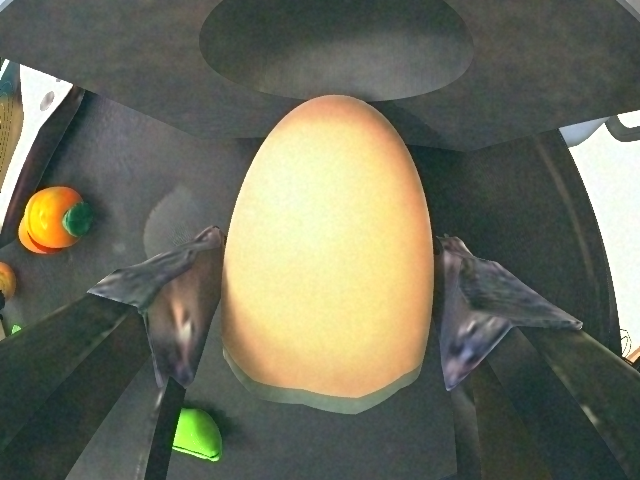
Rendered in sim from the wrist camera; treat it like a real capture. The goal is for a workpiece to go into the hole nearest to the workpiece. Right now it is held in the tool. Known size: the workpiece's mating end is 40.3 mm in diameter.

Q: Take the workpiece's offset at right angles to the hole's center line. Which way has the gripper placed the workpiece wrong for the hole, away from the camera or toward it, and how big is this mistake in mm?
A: Away from the camera, 11.0 mm.

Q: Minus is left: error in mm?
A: 0.6 mm

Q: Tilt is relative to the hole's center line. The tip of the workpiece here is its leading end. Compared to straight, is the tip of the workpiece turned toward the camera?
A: Yes
